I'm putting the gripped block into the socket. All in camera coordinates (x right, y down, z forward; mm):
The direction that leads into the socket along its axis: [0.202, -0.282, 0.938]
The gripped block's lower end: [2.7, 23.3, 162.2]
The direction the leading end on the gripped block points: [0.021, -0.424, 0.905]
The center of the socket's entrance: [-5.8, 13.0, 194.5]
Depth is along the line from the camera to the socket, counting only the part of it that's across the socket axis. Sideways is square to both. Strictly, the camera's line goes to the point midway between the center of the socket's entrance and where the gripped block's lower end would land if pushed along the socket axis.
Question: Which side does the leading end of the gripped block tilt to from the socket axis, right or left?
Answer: Left

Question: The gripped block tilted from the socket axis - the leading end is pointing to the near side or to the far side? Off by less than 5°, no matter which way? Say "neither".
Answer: neither

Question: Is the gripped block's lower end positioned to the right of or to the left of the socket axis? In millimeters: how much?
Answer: Right, 13.8 mm
